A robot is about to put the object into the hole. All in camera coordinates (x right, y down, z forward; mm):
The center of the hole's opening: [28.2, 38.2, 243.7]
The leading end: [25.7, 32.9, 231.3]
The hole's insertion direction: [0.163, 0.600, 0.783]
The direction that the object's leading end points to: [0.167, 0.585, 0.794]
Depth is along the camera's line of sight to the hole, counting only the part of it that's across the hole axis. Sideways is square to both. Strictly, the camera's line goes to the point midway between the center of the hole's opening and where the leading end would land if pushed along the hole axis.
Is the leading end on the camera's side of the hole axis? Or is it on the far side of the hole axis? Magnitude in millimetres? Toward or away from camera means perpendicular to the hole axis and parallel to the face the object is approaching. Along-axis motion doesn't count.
3.4 mm to the camera's side
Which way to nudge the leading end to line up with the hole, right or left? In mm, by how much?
0.5 mm right
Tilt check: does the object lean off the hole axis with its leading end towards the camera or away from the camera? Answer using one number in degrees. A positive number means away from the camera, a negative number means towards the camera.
1
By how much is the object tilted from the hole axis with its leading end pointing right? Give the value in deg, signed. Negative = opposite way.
0
